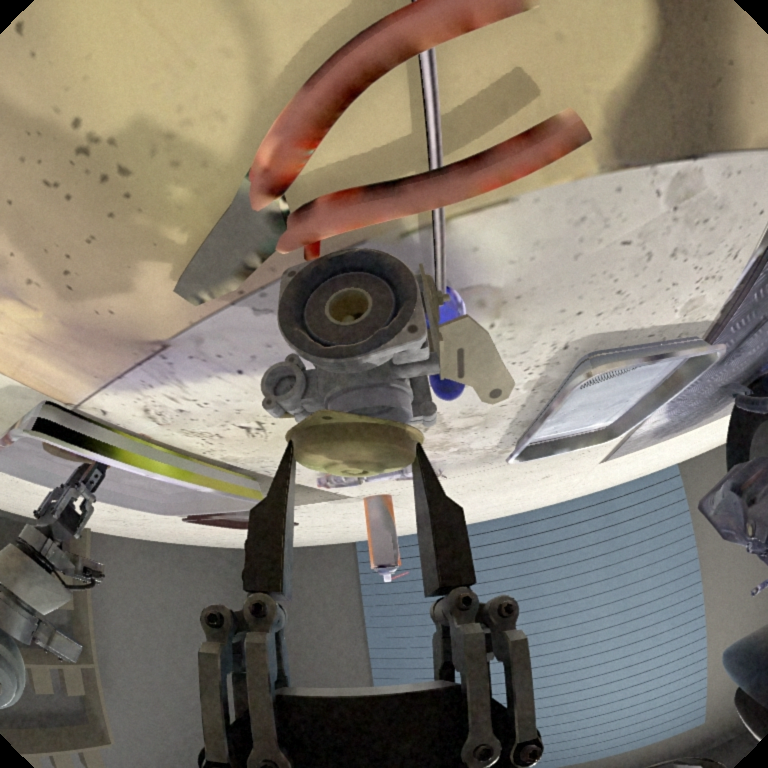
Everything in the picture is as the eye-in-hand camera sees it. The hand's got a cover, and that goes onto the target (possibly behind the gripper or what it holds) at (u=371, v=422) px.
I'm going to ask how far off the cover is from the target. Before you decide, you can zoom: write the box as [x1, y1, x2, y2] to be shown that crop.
[220, 310, 470, 560]
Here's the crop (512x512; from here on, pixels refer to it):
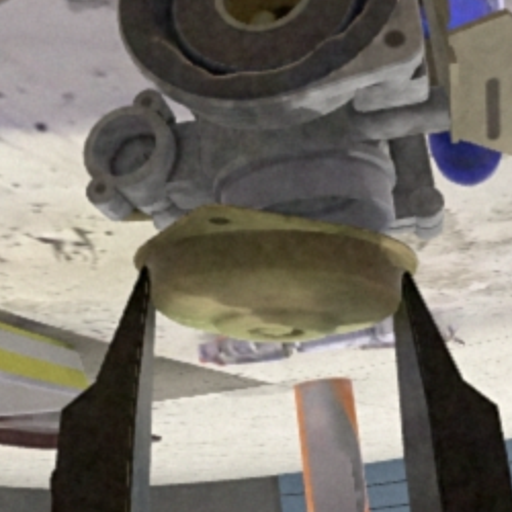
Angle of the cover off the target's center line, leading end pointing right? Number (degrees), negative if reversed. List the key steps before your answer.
Leading end at (276, 268)
10 mm back along its center line: (275, 321)
If it were straight, that would be at (281, 320)
The difference has a component of 5.4 px left
At about 5.54 px/mm, that's 5.4 / 5.54 = 1.0 mm
Its back end leans asin(1.0 / 10) = 6° that way, so its leading end points right
So: 6
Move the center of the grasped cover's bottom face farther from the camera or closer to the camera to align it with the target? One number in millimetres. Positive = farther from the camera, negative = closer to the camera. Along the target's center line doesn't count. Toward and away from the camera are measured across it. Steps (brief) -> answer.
Leading end at (276, 268), target at (309, 229)
Gap along the axis ≈ 9.5 mm
Pushed straight on, it lands at (271, 220)
Its miss has a component of 12.4 px closer to the camera
Scale that way ≈ 1.89 px/mm
Offset = 12.4 / 1.89 = 6.6 mm
So: 6.6
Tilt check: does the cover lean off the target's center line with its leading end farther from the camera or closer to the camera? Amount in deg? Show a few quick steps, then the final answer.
If it were straight, the cover would be seen about 72° from end-on
It's seen about 73° from end-on
Its back end leans 73 - 72 = 1° farther from the camera, so its leading end points closer to the camera
So: 1 degree closer
